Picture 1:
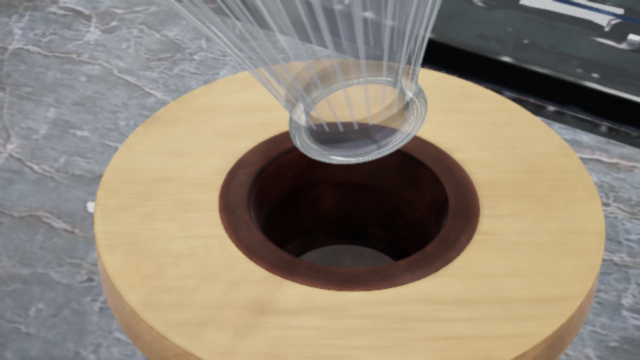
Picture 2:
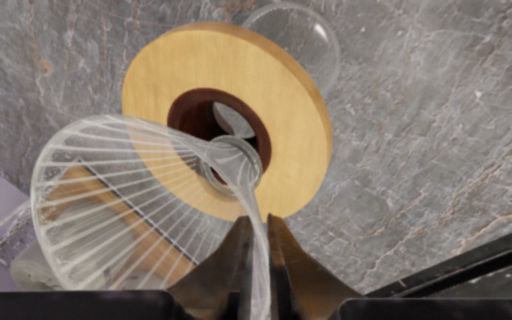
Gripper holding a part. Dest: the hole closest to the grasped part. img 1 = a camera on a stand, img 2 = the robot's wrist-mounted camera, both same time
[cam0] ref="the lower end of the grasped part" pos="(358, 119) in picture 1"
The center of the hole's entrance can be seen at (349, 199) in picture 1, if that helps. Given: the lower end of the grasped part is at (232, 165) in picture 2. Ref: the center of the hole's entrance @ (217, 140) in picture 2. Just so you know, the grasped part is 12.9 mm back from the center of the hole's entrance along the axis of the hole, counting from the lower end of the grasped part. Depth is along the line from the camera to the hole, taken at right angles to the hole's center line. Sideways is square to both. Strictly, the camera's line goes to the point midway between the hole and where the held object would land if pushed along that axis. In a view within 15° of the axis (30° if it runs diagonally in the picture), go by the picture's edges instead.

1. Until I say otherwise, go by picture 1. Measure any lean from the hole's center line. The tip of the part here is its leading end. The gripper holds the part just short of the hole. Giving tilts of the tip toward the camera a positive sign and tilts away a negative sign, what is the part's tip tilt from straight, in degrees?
-3°

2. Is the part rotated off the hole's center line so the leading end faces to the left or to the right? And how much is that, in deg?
right, 13°

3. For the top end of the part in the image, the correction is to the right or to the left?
right

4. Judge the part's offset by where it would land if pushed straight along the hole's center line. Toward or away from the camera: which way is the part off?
Away from the camera

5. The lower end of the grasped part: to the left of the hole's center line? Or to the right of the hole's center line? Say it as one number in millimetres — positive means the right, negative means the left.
+1.5

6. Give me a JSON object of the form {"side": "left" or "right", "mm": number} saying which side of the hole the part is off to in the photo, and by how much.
{"side": "right", "mm": 1.5}
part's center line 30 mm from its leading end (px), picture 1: (332, 17)
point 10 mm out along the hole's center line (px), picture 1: (350, 166)
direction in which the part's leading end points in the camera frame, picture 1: [0.21, 0.73, 0.65]
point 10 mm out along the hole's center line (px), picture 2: (209, 150)
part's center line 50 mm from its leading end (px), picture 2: (182, 211)
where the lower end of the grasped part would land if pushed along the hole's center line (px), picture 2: (241, 151)
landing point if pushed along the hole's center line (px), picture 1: (356, 161)
